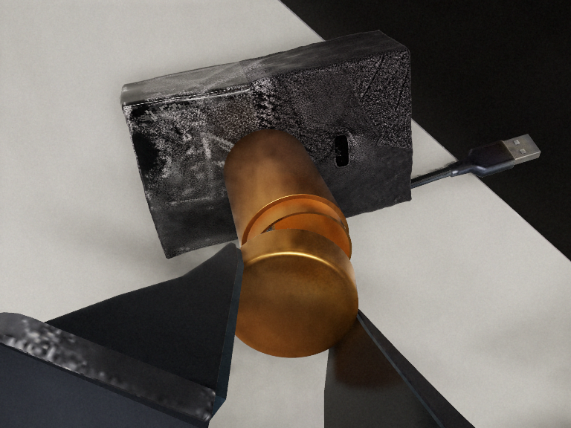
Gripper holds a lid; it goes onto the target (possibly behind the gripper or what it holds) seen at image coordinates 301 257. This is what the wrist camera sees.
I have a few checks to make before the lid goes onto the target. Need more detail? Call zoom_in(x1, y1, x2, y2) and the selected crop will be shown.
zoom_in(160, 130, 400, 370)
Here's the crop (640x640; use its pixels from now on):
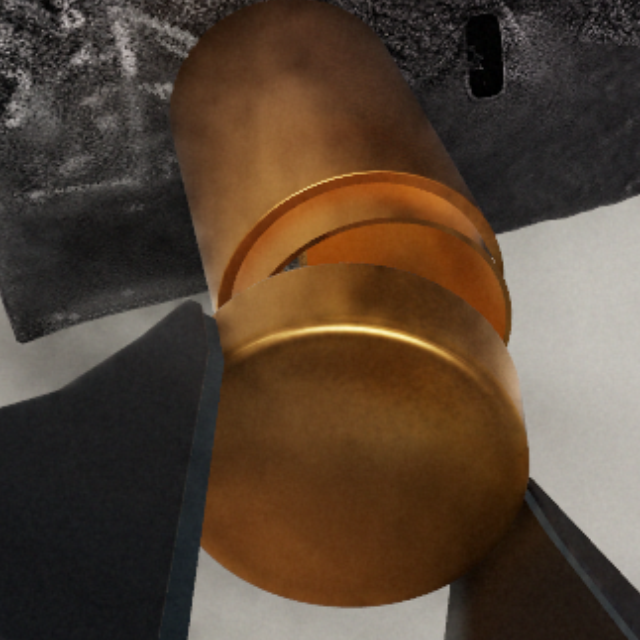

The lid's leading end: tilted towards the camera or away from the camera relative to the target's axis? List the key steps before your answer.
Leading end at (348, 409)
10 mm back along its center line: (346, 475)
If it were straight, that would be at (371, 475)
The difference has a component of 7.0 px towards the camera
At about 8.33 px/mm, that's 7.0 / 8.33 = 0.8 mm
Its tail end leans asin(0.8 / 10) = 5° that way, so its leading end points away from the camera
Answer: Away

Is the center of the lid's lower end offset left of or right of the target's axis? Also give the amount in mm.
Left, 5.3 mm

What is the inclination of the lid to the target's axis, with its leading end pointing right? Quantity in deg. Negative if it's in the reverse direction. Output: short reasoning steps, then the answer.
Leading end at (348, 409)
10 mm back along its center line: (346, 475)
If it were straight, that would be at (371, 475)
The difference has a component of 23.5 px left
At about 11.0 px/mm, that's 23.5 / 11.0 = 2.1 mm
Its tail end leans asin(2.1 / 10) = 12° that way, so its leading end points right
Answer: 12

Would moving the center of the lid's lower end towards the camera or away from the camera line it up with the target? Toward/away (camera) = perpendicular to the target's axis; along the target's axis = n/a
Away

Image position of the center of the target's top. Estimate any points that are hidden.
(377, 338)

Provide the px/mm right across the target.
9.2

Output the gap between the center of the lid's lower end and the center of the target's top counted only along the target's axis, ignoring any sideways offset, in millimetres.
17.2 mm

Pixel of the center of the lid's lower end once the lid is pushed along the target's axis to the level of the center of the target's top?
(315, 312)

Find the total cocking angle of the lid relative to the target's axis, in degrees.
13°
